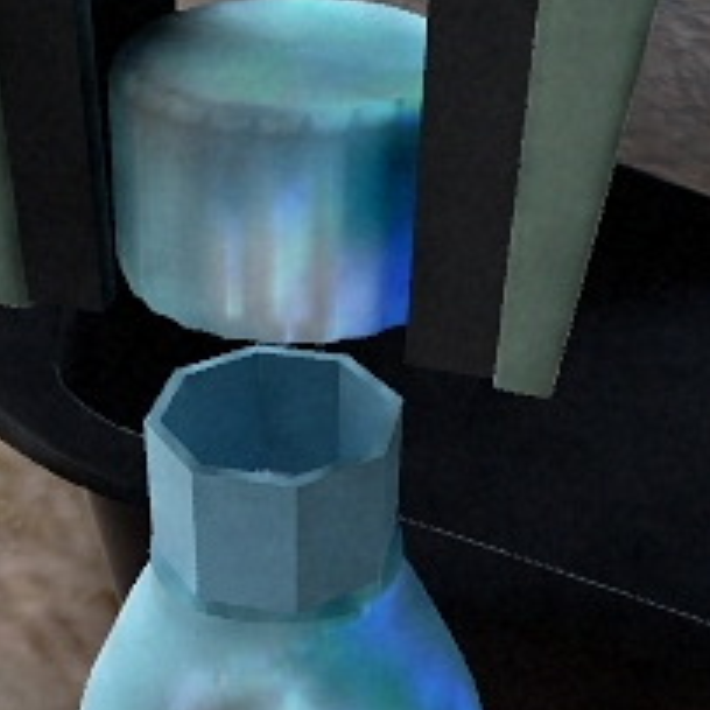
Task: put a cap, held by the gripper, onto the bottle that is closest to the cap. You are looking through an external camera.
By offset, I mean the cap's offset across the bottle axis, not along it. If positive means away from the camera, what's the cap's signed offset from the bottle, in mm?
-2.4 mm
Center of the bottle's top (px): (275, 410)
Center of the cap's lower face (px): (289, 256)
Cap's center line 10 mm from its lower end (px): (291, 155)
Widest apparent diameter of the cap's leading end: 344 px
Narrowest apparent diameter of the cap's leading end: 162 px
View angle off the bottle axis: 57°
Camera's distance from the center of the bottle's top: 13.3 cm
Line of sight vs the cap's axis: 62°
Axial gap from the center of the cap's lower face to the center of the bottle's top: 18.7 mm
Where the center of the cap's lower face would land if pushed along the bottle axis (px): (289, 423)
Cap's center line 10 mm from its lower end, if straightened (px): (289, 154)
